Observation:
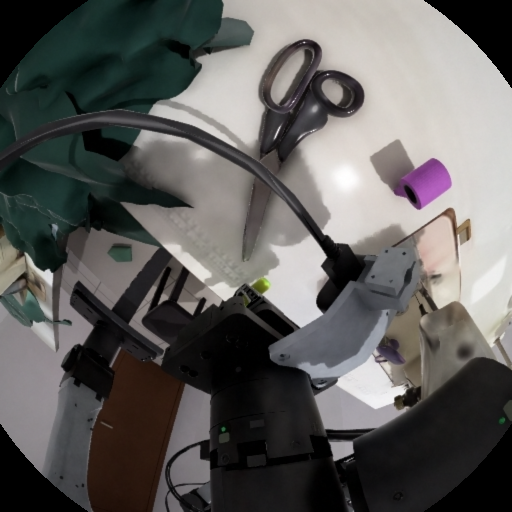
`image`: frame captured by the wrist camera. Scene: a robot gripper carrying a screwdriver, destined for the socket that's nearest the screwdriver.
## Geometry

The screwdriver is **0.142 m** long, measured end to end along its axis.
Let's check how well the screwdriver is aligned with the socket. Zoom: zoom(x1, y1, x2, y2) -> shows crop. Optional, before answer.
zoom(130, 110, 430, 410)
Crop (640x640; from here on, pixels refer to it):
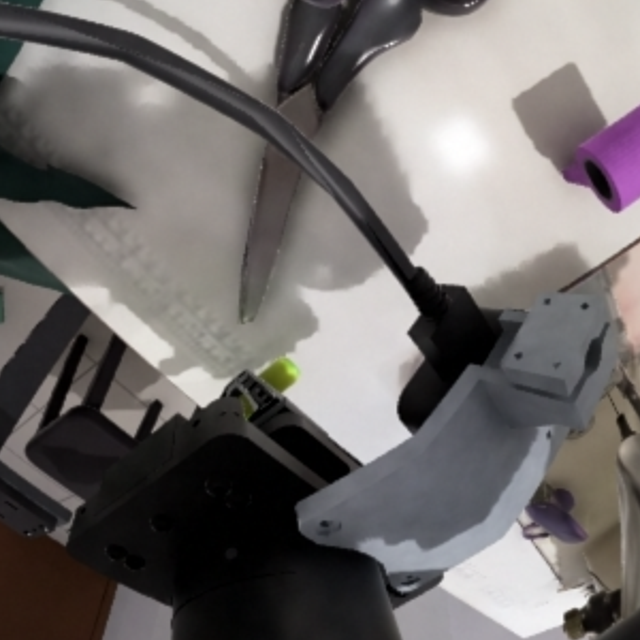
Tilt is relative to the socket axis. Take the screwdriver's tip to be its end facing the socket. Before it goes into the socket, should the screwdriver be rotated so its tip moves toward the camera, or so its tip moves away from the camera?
It should be rotated so its tip moves toward the camera.
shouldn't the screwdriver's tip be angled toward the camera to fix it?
yes
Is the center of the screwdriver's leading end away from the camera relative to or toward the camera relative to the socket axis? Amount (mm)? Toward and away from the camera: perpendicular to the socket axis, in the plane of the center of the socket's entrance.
Can't tell exactly from this view: somewhere between 2.0 mm toward and 9.0 mm away. I'd look again from closer, or from another side.
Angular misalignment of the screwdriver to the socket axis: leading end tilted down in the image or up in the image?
Up
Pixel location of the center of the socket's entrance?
[598, 180]
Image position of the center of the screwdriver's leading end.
[294, 364]
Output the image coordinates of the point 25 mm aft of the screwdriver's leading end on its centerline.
[252, 398]
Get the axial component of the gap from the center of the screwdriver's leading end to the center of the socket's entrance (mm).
141.4 mm
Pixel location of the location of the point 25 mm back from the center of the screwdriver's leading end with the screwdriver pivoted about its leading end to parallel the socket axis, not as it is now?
[251, 389]
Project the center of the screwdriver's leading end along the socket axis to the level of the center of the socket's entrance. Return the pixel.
[591, 177]
